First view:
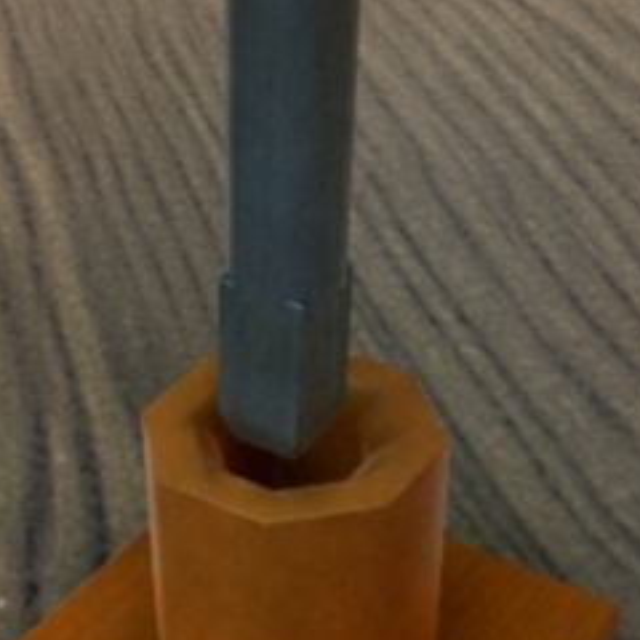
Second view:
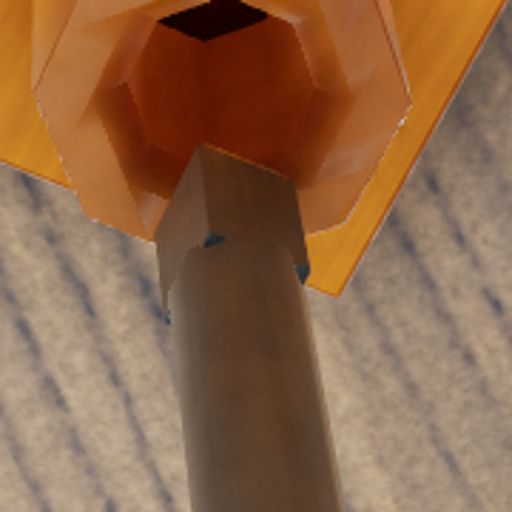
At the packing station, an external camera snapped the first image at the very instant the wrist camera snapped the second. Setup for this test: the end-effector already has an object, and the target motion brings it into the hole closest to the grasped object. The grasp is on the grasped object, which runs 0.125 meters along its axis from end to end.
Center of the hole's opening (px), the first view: (293, 424)
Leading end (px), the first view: (282, 433)
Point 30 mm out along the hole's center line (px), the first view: (293, 110)
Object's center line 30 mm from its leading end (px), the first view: (289, 104)
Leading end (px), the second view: (221, 190)
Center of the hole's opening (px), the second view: (222, 100)
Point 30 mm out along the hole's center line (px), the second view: (244, 302)
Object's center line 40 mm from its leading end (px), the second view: (265, 486)
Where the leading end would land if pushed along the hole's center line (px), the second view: (219, 170)
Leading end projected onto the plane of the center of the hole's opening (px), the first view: (282, 462)
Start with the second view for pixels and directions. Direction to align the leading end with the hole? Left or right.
Right
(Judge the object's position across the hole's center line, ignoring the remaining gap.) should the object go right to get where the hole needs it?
yes
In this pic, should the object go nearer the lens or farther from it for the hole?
Nearer
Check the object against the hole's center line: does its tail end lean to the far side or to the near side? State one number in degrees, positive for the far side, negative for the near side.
0
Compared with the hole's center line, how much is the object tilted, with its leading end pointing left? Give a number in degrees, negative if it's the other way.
1
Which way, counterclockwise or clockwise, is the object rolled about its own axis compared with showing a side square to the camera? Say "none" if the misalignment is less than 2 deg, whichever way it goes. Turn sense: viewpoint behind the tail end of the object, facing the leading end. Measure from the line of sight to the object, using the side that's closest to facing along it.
Clockwise
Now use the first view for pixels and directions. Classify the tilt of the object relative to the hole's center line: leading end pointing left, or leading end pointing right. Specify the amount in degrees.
Left, 1 deg
